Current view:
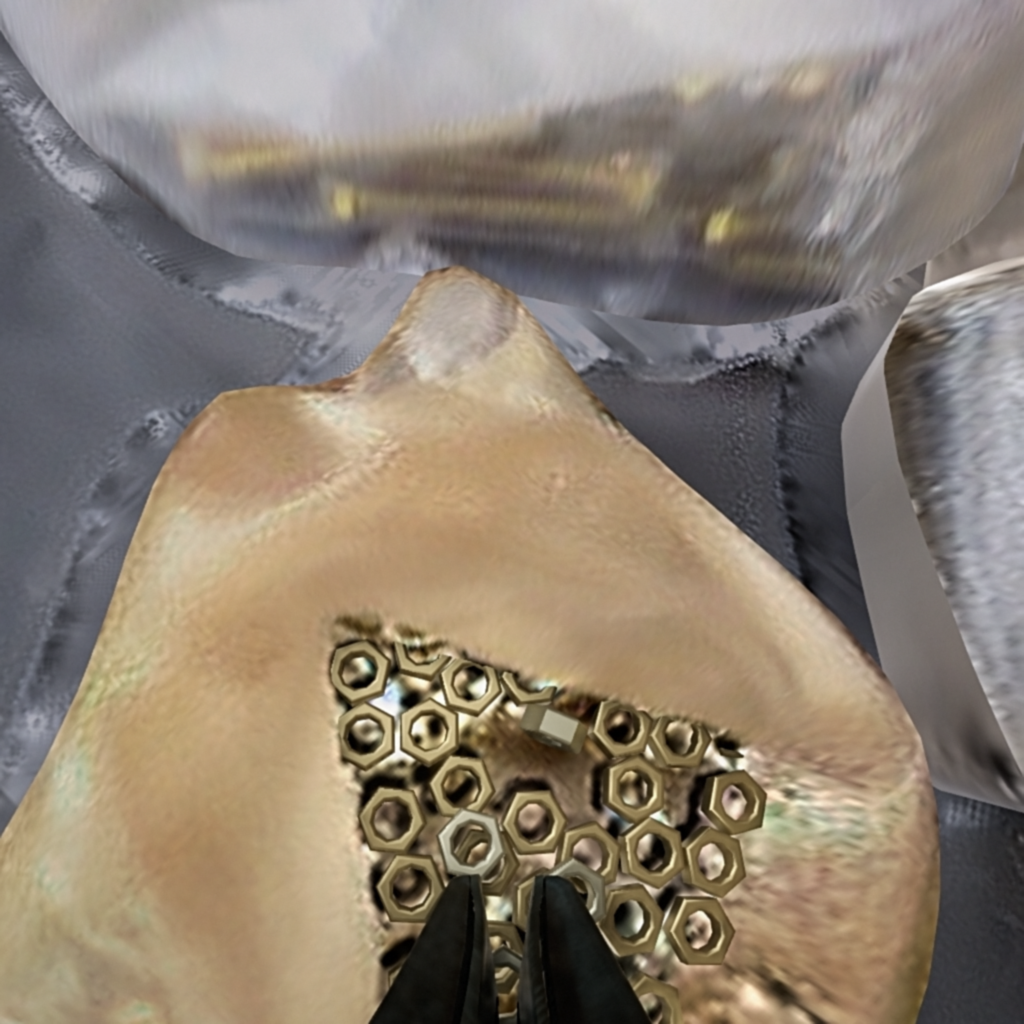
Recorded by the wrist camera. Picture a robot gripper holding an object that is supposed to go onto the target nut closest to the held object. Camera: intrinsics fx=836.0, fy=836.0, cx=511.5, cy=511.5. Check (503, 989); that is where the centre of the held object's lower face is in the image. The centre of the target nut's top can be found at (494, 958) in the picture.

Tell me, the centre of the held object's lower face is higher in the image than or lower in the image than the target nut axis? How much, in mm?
1.8 mm lower
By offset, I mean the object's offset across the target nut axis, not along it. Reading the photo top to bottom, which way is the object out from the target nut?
Toward the bottom
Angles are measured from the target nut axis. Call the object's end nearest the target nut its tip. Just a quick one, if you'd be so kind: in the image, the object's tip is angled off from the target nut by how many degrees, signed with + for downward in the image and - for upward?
+5°
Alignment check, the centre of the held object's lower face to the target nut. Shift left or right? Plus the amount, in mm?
0.1 mm right
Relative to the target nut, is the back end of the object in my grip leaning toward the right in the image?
No
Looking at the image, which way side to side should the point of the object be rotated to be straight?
Left
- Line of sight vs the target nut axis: 10°
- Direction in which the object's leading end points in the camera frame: [0.00, 0.43, 0.91]
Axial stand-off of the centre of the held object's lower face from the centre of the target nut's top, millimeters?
Hard to tell from nearly end-on: probably 2 to 15 mm. A side view would help.
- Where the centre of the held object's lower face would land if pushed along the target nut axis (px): (493, 973)
